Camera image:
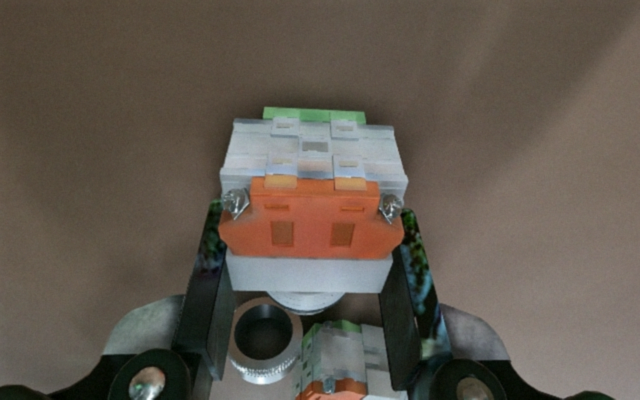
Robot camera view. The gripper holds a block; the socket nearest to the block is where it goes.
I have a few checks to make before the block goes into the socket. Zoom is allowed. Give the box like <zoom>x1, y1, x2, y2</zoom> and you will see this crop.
<zoom>110, 60, 450, 400</zoom>
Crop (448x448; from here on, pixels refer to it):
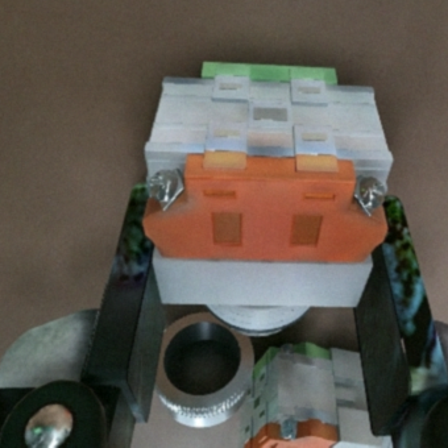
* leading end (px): x=257, y=295
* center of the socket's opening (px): x=202, y=356
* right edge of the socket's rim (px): x=241, y=354
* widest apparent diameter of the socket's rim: 79 px
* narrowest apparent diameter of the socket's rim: 71 px
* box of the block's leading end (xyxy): [213, 259, 300, 337]
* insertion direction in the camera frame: [-0.07, 0.73, 0.68]
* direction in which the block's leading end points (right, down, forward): [-0.07, 0.69, 0.72]
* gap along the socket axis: 27.9 mm
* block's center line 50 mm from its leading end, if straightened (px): x=268, y=126
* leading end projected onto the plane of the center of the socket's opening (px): x=253, y=351
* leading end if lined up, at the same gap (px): x=197, y=300
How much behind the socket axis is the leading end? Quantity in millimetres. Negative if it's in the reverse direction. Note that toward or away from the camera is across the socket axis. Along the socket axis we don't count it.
0.6
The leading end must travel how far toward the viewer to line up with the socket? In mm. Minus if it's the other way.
0.6
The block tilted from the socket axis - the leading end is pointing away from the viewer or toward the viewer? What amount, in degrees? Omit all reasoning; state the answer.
away, 4°
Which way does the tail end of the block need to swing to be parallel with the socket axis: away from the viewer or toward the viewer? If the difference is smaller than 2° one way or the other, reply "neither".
away
